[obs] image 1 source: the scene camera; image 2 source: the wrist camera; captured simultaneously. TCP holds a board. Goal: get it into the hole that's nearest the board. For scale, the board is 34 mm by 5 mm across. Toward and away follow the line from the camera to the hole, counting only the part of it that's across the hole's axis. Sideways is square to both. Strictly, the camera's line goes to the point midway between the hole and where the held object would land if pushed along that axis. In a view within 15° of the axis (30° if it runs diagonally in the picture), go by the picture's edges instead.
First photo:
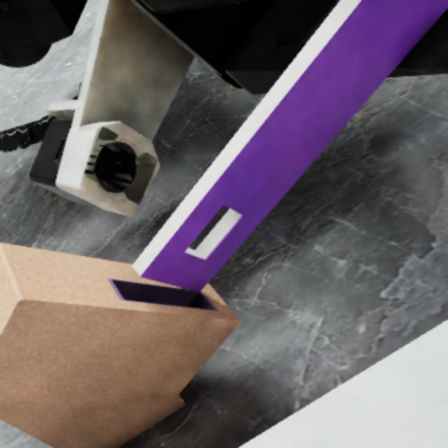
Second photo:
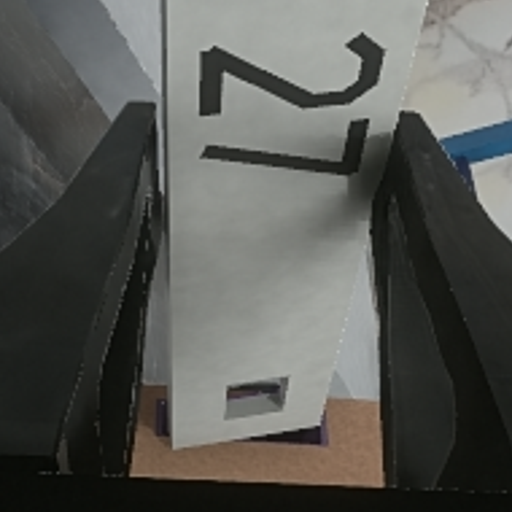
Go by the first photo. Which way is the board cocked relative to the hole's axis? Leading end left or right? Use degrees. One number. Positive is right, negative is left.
-4

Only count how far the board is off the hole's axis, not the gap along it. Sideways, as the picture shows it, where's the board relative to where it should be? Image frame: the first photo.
Too far left

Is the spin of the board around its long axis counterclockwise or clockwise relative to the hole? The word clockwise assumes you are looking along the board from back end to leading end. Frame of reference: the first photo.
counterclockwise

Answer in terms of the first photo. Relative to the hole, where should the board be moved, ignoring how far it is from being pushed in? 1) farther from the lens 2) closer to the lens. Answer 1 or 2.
2

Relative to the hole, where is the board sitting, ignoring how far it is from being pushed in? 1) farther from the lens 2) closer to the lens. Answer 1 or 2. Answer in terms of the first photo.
1

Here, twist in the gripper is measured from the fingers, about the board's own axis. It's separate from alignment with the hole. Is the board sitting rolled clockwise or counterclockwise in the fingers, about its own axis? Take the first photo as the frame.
counterclockwise

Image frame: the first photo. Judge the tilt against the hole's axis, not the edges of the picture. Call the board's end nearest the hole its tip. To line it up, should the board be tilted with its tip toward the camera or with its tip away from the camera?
Tilt it 10° with its tip away from the camera.

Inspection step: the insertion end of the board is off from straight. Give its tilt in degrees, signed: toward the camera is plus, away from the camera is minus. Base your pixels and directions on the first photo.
10°

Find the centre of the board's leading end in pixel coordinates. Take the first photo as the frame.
[167, 280]

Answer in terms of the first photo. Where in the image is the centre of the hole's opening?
[165, 295]

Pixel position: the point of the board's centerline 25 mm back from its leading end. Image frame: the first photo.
[221, 216]

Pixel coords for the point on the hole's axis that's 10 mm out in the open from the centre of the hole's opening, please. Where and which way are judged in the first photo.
[183, 270]

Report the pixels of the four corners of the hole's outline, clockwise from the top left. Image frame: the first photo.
[111, 279], [199, 291], [214, 310], [124, 299]

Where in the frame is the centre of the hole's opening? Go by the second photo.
[242, 422]

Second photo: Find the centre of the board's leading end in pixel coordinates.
[244, 427]

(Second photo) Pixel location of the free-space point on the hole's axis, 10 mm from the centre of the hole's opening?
[252, 402]

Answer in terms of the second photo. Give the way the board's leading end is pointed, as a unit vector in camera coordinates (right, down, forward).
[-0.08, 0.62, 0.78]

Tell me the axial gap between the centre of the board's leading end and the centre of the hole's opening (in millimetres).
3.5

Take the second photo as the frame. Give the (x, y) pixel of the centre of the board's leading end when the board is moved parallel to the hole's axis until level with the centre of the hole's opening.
[241, 434]

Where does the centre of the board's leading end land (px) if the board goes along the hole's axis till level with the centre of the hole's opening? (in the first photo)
[161, 288]
